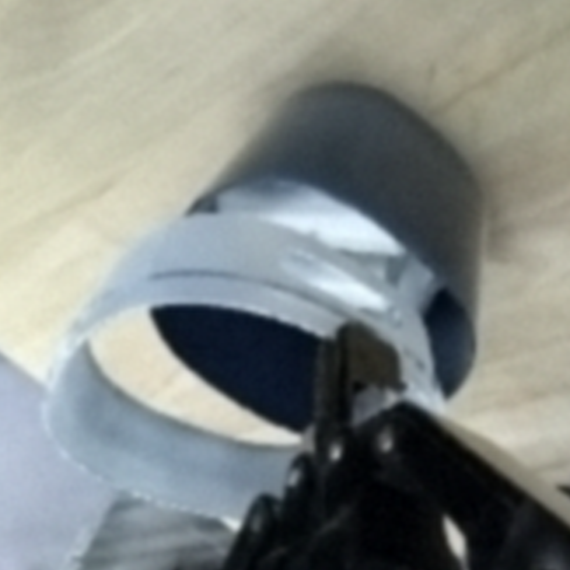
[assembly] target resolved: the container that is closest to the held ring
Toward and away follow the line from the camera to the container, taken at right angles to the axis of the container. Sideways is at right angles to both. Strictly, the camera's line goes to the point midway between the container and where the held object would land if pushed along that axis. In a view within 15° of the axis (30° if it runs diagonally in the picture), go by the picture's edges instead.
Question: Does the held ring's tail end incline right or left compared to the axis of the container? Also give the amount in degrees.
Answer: 12 deg right
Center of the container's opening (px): (303, 336)
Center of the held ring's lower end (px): (256, 355)
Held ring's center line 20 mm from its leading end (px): (250, 395)
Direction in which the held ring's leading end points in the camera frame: [0.03, -0.77, 0.64]
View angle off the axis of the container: 47 deg
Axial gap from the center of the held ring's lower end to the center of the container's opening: 18.7 mm
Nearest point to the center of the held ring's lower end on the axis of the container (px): (290, 367)
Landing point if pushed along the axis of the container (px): (271, 324)
